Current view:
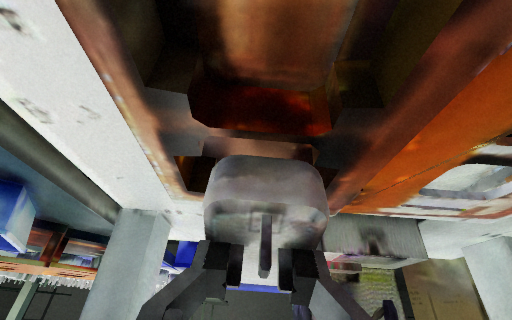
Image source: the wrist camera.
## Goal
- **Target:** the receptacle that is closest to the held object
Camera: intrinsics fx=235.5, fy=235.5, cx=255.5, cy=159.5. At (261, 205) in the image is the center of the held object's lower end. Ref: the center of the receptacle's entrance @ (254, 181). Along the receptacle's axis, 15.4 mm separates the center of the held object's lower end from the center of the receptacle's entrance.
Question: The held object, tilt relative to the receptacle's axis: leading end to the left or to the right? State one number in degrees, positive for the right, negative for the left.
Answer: 0.2

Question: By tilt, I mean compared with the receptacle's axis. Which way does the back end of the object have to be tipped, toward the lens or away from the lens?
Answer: Away from the lens

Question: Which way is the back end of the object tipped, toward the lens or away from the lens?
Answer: Toward the lens

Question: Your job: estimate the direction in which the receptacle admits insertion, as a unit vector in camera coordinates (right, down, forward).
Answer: [0.05, -0.84, 0.54]

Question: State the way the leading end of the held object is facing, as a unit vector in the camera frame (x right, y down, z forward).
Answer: [0.05, -0.64, 0.76]

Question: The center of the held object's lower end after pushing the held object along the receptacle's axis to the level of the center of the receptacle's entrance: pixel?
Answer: (262, 181)

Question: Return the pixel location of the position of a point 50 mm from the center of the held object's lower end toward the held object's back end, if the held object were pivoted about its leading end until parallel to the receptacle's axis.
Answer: (257, 304)
